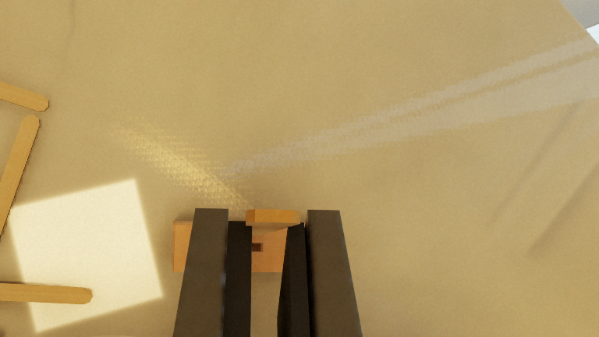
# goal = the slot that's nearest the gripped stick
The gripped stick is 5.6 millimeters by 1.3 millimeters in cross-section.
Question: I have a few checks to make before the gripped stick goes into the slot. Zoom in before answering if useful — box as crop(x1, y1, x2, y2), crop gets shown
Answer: crop(210, 180, 310, 280)
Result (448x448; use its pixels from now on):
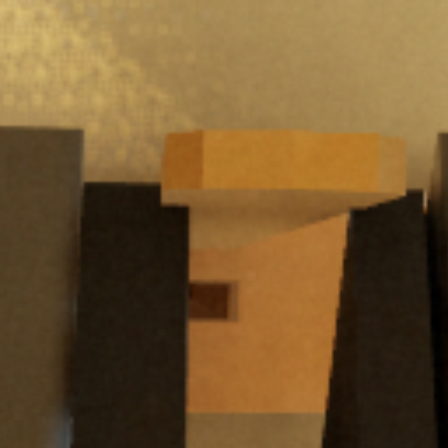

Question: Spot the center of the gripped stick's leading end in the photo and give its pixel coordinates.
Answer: (188, 240)

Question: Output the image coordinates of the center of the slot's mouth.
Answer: (181, 301)

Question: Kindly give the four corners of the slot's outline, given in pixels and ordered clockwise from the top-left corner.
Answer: (134, 283), (229, 284), (228, 319), (133, 318)

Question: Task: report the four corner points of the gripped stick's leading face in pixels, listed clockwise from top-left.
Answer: (156, 230), (221, 231), (220, 250), (155, 248)

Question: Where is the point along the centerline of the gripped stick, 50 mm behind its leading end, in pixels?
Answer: (204, 227)

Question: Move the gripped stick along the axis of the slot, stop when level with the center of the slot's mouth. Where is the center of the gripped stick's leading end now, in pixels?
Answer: (184, 238)

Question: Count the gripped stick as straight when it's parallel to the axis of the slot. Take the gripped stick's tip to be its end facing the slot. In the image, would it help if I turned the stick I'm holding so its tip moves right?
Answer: No

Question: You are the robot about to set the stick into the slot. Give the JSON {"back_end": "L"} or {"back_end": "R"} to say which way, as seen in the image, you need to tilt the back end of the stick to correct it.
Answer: {"back_end": "R"}

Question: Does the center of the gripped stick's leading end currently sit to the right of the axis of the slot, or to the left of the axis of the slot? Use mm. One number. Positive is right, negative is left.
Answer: +0.2

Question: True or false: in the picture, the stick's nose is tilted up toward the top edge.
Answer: False

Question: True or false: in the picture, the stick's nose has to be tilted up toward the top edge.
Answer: True

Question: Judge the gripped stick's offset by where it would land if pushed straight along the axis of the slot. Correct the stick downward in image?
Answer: Yes

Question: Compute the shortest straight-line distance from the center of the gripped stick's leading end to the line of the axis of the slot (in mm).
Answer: 4.5 mm

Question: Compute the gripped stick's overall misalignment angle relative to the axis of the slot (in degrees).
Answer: 8°
